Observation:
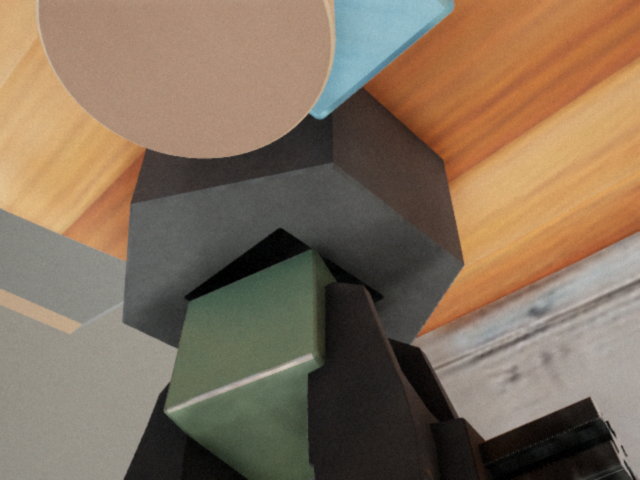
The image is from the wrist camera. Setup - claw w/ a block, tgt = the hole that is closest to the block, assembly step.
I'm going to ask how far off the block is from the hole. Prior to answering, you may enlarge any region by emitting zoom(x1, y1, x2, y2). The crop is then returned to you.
zoom(120, 110, 490, 480)
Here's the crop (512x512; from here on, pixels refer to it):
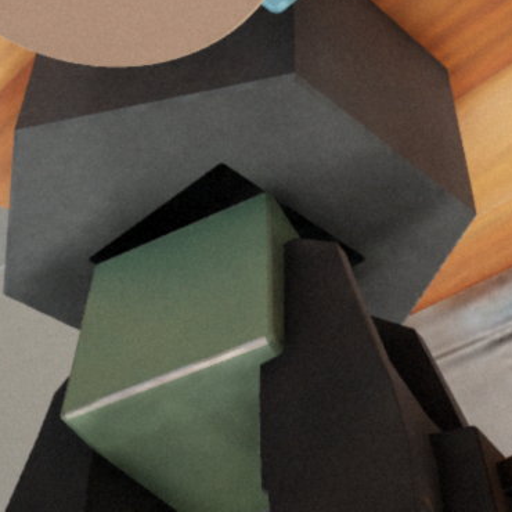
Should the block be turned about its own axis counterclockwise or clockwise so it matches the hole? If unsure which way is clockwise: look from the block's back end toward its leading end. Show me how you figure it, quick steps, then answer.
Across its leading end, its midline runs from (147, 326) to (316, 258)
Matched to the hole, that would run from (166, 342) to (298, 239)
So it's rolled about 18° clockwise
Answer: Counterclockwise
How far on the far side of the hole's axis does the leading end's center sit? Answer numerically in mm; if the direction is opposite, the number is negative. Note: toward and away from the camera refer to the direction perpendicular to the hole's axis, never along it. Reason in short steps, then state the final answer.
Leading end at (229, 293), hole at (227, 259)
Gap along the axis ≈ 4.5 mm
Pushed straight in, it lands at (230, 269)
Its miss has a component of 9.9 px to the far side
Scale that way ≈ 3.95 px/mm
Offset = 9.9 / 3.95 = 2.5 mm
Answer: +2.5
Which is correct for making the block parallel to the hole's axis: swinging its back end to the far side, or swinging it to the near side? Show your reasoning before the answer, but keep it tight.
If it were straight, the block would be seen about 55° from end-on
It's seen about 43° from end-on
Its back end leans 55 - 43 = 12° to the near side, so its leading end points to the far side
Answer: Far side
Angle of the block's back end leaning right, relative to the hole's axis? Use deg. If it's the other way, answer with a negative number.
0
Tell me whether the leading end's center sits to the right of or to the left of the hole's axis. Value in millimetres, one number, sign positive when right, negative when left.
+0.6
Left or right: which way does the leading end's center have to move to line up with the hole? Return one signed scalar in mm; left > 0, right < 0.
+0.6
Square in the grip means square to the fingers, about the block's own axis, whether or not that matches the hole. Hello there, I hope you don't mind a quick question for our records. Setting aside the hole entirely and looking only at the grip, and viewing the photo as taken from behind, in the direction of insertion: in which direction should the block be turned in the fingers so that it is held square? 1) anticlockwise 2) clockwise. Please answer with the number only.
1
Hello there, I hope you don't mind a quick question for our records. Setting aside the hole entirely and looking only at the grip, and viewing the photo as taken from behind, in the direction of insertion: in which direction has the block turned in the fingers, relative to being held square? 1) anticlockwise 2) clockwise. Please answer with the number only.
2
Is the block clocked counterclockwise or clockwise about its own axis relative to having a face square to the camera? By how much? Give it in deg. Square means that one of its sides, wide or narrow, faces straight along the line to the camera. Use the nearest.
31° counterclockwise
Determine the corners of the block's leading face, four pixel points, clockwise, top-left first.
(93, 263), (270, 187), (357, 320), (195, 381)
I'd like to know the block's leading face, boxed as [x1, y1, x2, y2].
[93, 187, 357, 381]
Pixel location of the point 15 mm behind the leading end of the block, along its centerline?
(226, 368)
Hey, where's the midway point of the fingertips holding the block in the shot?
(236, 344)
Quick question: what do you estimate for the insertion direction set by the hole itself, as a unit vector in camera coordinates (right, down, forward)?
[0.00, -0.74, 0.68]
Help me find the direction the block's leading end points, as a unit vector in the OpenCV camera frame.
[-0.02, -0.58, 0.81]
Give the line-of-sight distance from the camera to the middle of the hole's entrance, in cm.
13.5 cm
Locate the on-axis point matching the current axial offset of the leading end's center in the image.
(226, 283)
